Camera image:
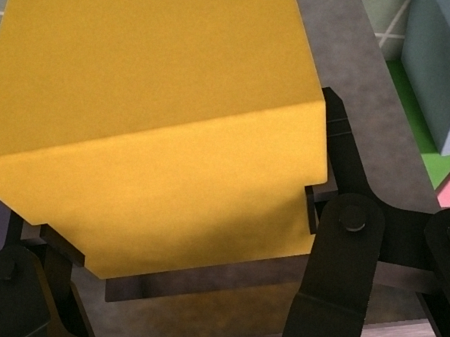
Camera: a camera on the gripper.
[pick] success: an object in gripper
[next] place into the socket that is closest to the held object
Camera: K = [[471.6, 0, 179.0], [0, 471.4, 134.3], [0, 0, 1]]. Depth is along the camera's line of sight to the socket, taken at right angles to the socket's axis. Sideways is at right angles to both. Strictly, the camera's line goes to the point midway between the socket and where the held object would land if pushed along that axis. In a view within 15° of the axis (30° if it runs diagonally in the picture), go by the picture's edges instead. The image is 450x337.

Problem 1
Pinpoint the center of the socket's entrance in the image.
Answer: (207, 184)

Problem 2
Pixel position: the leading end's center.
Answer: (201, 168)

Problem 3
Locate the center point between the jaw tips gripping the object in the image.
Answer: (176, 120)

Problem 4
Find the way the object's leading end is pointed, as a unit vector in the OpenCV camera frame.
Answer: [0.26, 0.56, 0.79]

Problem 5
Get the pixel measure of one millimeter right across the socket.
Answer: 2.9

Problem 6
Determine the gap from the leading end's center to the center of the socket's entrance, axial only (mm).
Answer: 4.3

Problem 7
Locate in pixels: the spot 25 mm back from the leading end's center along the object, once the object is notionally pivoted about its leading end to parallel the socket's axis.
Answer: (178, 128)

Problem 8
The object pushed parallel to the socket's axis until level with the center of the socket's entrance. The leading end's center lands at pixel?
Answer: (204, 174)

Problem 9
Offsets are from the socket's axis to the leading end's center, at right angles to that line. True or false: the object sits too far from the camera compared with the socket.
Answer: True

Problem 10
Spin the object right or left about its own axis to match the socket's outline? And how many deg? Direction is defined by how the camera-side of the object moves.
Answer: 1° left

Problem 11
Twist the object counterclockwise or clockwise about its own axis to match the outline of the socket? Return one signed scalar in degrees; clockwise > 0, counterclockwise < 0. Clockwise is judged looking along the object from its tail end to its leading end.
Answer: 1

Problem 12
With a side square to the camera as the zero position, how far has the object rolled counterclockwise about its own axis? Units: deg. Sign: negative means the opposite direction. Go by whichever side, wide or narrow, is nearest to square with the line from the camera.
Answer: -16

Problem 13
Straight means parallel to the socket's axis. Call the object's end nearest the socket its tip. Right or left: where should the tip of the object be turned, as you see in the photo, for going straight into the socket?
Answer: right
